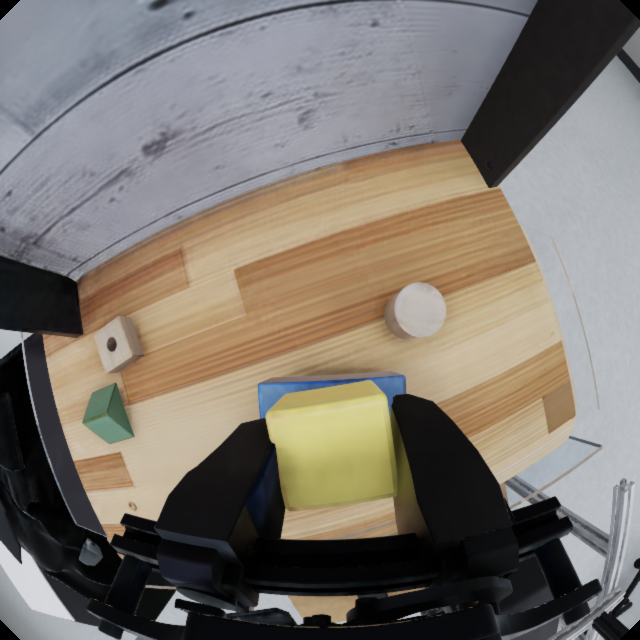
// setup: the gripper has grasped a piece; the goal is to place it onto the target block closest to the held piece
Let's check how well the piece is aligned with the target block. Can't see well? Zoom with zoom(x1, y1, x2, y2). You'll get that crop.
zoom(190, 270, 450, 530)
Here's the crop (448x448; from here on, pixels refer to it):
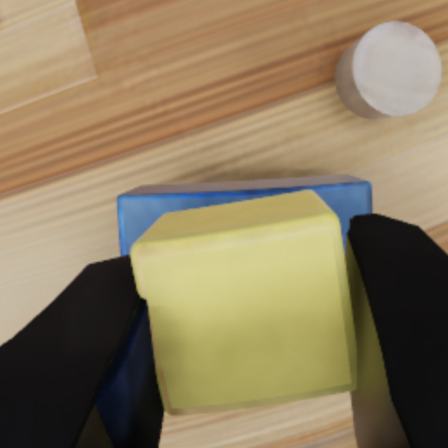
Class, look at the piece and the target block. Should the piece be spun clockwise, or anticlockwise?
clockwise
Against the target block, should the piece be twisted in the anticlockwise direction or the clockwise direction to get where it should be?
clockwise
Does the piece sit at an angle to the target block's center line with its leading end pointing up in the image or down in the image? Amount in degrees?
Up, 1°
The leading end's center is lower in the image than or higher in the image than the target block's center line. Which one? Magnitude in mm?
Lower, 0.4 mm
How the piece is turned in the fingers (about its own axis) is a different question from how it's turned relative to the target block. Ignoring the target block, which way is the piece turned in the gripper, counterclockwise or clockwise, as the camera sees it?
It's turned counterclockwise in the gripper.
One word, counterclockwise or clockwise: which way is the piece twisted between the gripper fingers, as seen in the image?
counterclockwise
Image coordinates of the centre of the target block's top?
(246, 250)
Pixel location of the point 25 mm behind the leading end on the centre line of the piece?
(248, 315)
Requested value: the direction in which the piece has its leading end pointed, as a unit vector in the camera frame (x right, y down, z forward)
[0.05, 0.08, 1.00]
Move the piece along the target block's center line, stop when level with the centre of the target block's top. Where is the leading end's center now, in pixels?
(248, 252)
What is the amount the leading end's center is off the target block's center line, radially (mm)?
0.6 mm
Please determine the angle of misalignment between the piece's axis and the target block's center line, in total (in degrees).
1°
